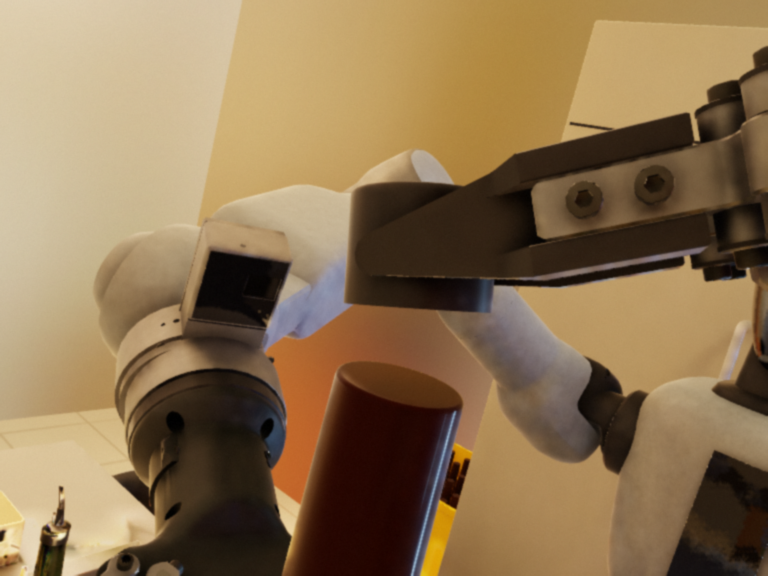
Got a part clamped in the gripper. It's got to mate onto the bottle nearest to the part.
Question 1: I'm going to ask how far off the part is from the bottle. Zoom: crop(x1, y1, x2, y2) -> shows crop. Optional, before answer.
crop(250, 80, 610, 440)
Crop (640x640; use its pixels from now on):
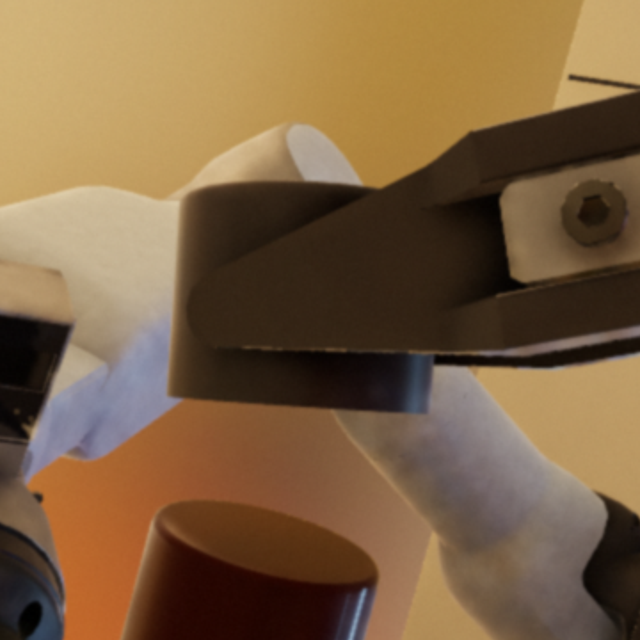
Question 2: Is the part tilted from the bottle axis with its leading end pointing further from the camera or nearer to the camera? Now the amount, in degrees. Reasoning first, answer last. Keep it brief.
If it were straight, the part would be seen about 80° from end-on
It's seen about 89° from end-on
Its upper end leans 89 - 80 = 9° further from the camera, so its leading end points nearer to the camera
=> Nearer, 9°
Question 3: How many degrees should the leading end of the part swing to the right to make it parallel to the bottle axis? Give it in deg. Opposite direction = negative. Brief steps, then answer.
Leading end at x=297, y=404
20 mm back along its center line: x=308, y=235
If it were straight, that would be at x=340, y=239
The difference has a component of 32.5 px to the left
At about 8.6 px/mm, that's 32.5 / 8.6 = 3.8 mm
Its upper end leans asin(3.8 / 20) = 11° that way, so its leading end points to the right
=> -11
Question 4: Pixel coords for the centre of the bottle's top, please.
x=267, y=538
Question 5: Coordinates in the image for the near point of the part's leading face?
x=292, y=406
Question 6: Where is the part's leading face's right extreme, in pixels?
x=430, y=413
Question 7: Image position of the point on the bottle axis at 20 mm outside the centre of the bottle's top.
x=309, y=378
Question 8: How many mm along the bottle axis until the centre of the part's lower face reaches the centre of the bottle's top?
16.6 mm
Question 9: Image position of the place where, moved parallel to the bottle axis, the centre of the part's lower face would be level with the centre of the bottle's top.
x=263, y=537
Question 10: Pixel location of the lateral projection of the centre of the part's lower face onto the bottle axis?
x=302, y=406
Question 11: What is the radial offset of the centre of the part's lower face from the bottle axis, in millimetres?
0.6 mm
